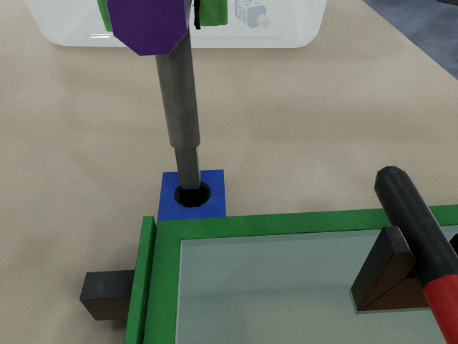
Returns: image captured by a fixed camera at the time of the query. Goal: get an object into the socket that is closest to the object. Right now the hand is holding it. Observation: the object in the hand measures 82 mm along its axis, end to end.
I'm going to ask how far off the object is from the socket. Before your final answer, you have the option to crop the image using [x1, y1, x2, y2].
[120, 120, 260, 260]
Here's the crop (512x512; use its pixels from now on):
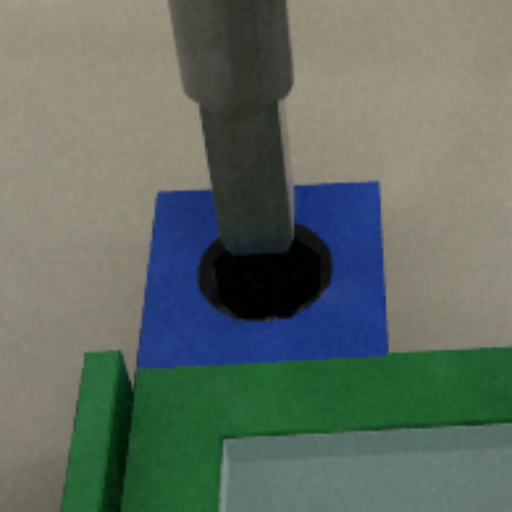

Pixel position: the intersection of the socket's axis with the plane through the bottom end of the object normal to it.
[259, 226]

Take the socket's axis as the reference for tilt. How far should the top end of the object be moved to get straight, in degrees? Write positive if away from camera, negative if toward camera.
-6.4°

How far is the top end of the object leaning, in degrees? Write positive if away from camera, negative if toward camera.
+6.4°

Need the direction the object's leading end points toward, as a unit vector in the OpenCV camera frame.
[0.03, 0.77, 0.63]

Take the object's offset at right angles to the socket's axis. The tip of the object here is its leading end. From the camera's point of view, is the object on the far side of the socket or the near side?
The near side

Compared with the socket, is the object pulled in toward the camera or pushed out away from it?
Pulled in

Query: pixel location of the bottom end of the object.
[261, 237]

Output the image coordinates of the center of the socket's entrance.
[265, 268]

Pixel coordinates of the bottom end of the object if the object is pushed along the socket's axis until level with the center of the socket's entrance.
[267, 279]

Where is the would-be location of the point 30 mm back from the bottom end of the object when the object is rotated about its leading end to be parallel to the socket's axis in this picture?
[230, 27]
